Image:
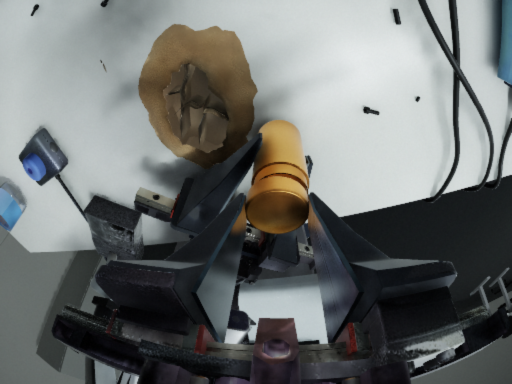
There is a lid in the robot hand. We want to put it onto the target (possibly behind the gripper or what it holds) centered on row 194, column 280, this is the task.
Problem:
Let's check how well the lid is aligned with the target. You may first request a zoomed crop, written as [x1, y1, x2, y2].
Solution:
[220, 120, 340, 240]
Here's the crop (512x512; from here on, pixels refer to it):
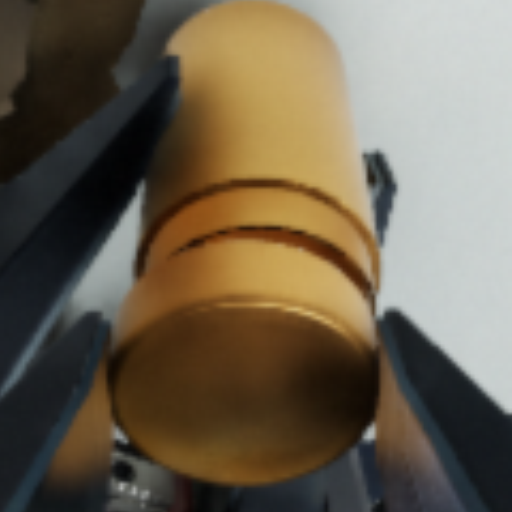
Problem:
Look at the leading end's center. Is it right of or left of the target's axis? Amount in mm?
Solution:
Left, 2.0 mm
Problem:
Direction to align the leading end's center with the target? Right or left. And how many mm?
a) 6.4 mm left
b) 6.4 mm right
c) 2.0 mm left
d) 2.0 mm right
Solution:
d
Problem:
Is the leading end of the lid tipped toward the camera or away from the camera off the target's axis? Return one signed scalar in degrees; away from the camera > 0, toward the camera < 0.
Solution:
1.8
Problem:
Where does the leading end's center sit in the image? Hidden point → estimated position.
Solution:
[243, 344]
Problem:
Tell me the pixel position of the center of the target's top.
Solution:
[258, 318]
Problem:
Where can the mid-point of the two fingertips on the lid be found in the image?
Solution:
[243, 341]
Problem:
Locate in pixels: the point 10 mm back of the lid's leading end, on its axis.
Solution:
[244, 401]
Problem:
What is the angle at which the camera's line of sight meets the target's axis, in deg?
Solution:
43.3 degrees
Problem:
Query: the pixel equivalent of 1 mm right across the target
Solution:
7.8
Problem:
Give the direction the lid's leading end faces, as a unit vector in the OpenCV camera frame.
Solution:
[0.06, -0.65, 0.75]
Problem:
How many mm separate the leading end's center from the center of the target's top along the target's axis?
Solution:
3.1 mm
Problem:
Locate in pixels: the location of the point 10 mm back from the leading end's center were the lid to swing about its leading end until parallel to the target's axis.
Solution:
[243, 402]
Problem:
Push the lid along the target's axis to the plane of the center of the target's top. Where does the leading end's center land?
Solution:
[243, 327]
